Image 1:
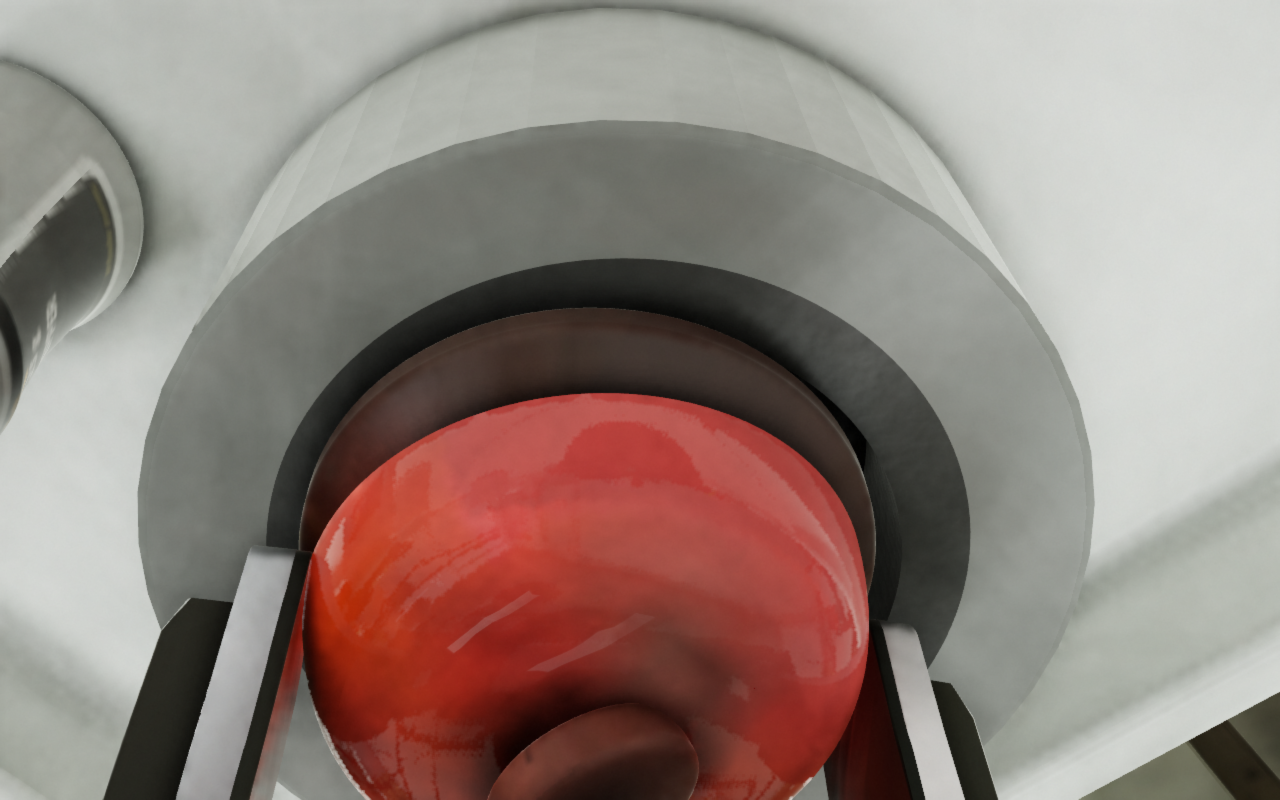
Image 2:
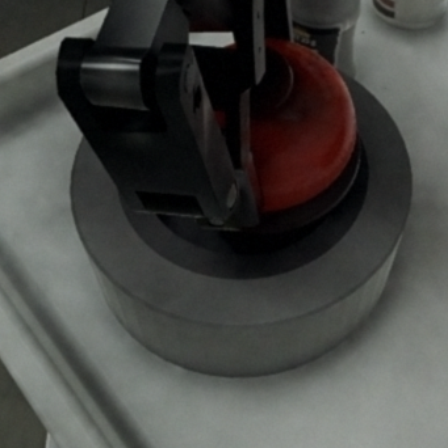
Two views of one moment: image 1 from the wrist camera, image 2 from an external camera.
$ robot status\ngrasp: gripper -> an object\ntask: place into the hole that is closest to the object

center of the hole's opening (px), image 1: x=621, y=576
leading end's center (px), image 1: x=589, y=551
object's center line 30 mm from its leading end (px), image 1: x=592, y=727
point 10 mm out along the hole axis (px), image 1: x=622, y=625
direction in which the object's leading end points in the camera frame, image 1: [-0.04, -0.55, 0.83]
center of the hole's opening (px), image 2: x=244, y=163
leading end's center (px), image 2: x=263, y=148
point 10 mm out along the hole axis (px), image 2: x=244, y=147
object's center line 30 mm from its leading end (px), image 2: x=260, y=97
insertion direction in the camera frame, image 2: [-0.05, 0.65, 0.76]
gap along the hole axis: 3.6 mm
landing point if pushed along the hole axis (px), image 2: x=263, y=154
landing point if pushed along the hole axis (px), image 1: x=589, y=534
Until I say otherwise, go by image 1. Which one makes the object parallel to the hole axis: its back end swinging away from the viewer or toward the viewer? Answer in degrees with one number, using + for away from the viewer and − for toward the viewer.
-2
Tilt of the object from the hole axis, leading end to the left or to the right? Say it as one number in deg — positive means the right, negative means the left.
0
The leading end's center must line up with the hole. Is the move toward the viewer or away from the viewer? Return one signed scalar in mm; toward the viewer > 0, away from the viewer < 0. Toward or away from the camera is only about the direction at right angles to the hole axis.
-7.0
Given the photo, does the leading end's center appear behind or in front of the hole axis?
in front
